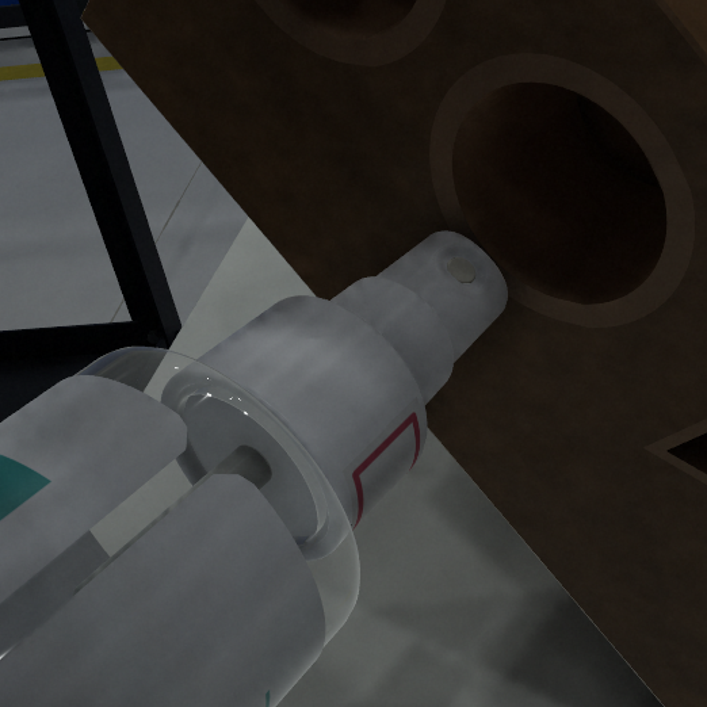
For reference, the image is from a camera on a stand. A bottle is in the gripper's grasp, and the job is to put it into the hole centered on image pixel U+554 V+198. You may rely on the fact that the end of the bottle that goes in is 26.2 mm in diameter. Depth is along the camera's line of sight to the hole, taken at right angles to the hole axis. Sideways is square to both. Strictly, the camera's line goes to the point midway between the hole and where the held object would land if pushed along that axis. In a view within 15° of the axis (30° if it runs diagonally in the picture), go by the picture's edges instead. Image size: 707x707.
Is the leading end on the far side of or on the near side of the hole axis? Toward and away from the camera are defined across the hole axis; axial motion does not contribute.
far side
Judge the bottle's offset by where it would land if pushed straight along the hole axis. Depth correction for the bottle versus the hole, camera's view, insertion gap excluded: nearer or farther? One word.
nearer
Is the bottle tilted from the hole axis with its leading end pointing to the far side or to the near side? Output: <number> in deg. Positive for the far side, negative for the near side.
-0.8
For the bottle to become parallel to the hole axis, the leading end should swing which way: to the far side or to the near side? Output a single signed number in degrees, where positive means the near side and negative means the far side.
-0.8
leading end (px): (466, 273)
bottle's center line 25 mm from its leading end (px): (355, 373)
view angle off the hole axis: 40.9 degrees
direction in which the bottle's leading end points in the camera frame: [0.52, -0.50, 0.69]
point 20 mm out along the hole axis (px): (469, 273)
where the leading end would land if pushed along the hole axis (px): (475, 266)
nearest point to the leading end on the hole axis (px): (545, 206)
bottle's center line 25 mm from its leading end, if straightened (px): (356, 371)
